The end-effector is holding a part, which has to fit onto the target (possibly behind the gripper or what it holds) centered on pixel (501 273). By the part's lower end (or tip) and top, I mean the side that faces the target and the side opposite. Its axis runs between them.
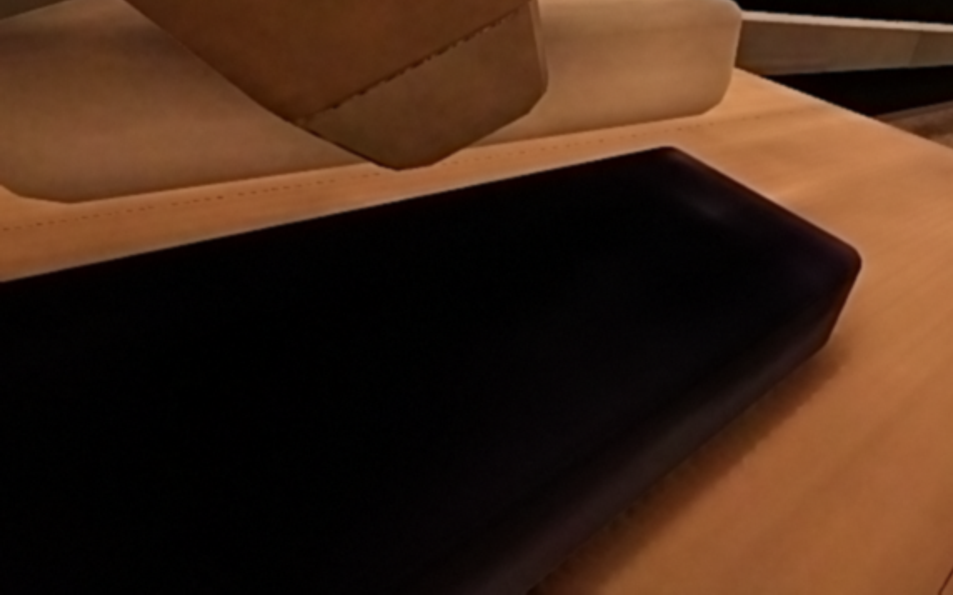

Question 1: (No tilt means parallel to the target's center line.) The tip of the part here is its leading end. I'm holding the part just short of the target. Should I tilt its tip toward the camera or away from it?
Toward the camera.

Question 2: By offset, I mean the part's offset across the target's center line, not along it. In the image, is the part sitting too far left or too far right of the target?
Left

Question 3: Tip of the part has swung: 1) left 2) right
2

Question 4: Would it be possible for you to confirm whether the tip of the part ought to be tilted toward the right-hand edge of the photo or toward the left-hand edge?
It ought to be tilted toward the left-hand edge.

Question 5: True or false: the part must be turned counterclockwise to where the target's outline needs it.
True

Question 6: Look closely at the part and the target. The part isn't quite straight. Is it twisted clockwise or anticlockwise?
clockwise

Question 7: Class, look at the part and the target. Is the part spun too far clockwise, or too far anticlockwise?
clockwise

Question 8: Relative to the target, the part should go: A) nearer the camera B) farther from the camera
A
